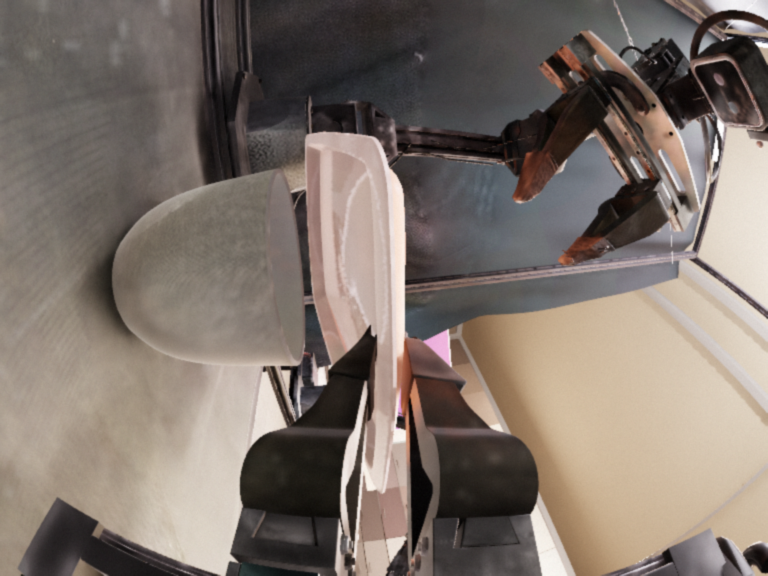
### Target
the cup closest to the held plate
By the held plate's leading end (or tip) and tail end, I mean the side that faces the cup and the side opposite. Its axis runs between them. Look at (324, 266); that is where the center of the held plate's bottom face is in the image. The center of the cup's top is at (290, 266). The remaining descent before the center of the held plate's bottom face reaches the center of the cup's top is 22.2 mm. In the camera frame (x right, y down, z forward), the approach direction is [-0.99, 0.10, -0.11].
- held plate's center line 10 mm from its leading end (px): (341, 264)
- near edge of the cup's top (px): (270, 267)
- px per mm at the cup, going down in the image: 1.6
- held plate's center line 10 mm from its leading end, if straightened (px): (341, 264)
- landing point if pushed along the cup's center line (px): (286, 270)
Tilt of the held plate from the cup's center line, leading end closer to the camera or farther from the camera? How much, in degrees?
closer, 10°
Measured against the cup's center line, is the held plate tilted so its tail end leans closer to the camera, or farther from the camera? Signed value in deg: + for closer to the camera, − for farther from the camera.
-10
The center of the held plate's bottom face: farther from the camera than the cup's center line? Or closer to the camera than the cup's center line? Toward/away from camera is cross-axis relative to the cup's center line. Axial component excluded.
closer
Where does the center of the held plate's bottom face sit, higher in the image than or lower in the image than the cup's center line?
lower
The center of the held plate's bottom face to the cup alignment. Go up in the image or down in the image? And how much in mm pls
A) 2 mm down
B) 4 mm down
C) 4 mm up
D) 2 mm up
D
